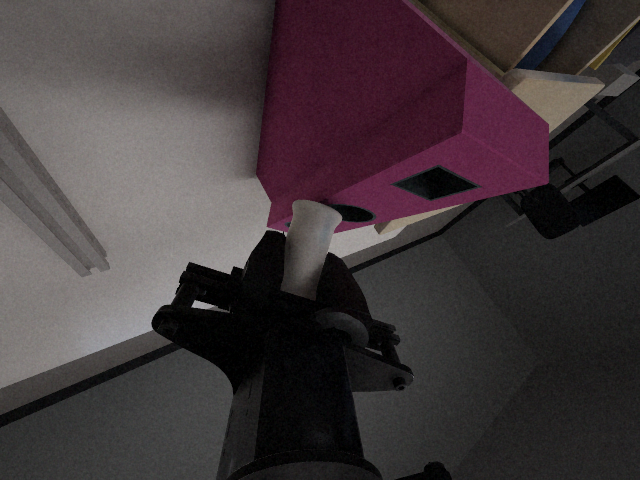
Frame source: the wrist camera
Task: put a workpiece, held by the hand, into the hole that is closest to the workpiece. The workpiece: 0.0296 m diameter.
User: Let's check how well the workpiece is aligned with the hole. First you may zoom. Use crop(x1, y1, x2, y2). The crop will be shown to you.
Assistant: crop(220, 150, 390, 320)
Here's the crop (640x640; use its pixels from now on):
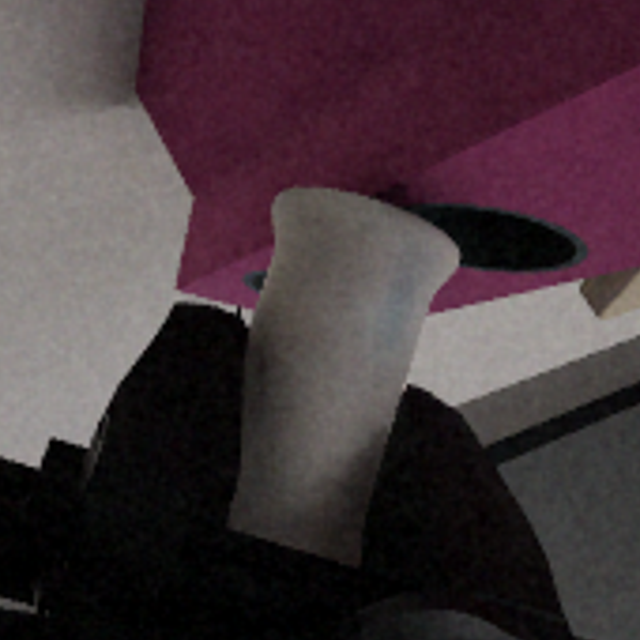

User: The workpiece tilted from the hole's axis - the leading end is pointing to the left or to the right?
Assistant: Right

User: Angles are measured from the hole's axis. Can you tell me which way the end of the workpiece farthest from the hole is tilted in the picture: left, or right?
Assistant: Left

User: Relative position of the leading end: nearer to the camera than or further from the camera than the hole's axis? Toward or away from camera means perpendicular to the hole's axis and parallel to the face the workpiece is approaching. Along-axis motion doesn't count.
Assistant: Nearer

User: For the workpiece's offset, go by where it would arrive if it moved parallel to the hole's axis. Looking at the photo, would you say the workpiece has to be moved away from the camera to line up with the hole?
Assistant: Yes
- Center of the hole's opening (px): (480, 241)
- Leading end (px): (368, 227)
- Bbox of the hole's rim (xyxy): [386, 207, 576, 270]
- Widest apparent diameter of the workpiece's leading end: 194 px
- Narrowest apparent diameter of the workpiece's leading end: 57 px
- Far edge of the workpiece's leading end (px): (368, 254)
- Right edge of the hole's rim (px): (575, 256)
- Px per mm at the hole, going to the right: 6.3
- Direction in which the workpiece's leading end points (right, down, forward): [0.29, -0.94, 0.19]
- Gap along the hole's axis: 2.8 mm
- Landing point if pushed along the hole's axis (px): (371, 210)
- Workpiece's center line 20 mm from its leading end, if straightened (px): (346, 354)
